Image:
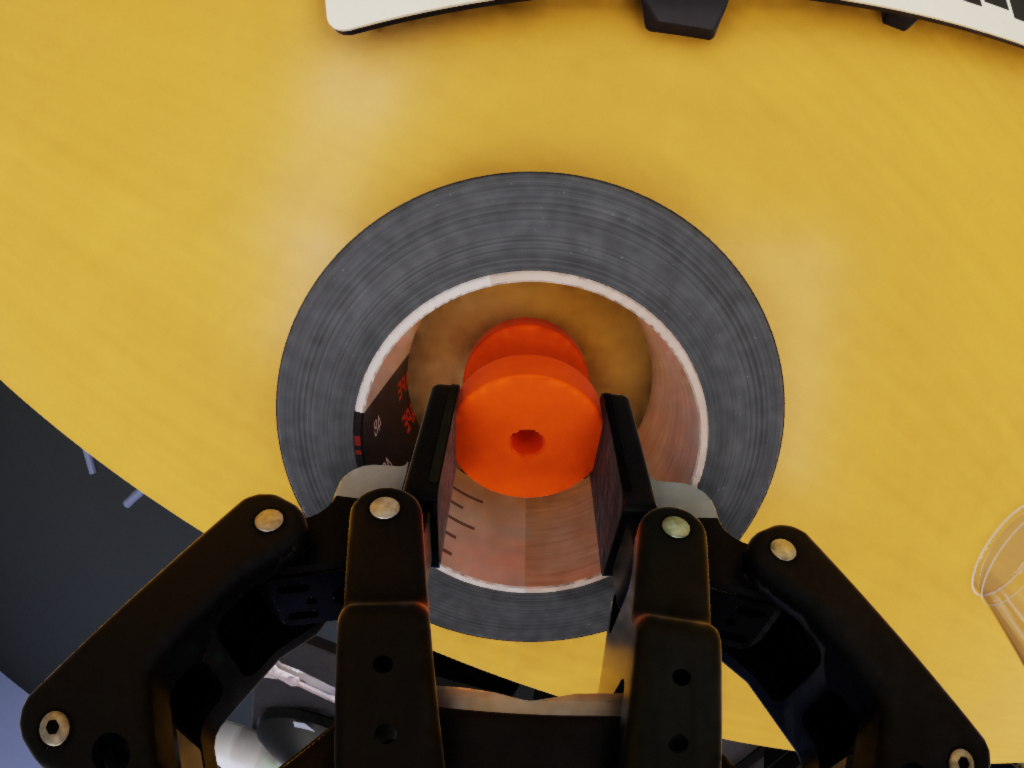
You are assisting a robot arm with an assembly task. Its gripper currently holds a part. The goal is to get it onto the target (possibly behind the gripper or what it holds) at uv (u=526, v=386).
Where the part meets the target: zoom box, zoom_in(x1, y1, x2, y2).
zoom_in(380, 260, 690, 570)
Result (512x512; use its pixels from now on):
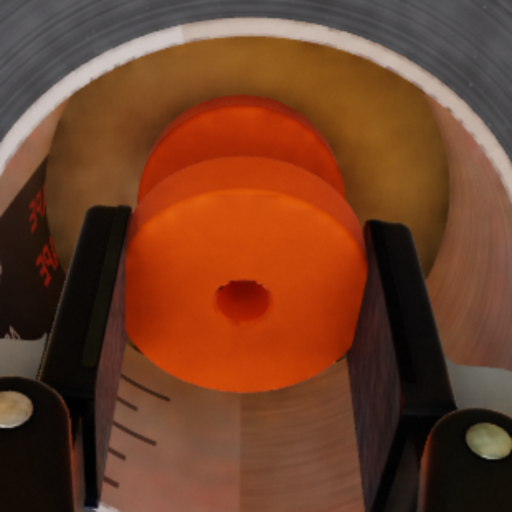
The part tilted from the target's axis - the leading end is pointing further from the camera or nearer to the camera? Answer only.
Nearer
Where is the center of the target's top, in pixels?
(241, 208)
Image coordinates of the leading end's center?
(243, 260)
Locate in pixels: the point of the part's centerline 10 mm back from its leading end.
(243, 303)
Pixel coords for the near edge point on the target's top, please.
(241, 105)
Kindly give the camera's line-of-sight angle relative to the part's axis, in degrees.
36°
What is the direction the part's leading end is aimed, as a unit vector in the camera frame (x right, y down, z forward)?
[0.03, -0.54, 0.84]
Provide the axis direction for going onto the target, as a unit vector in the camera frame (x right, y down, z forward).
[0.03, -0.33, 0.94]
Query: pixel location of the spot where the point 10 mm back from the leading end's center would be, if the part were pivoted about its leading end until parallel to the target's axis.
(243, 288)
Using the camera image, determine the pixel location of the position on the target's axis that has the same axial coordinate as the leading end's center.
(241, 259)
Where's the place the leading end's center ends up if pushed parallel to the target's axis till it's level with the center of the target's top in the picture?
(243, 209)
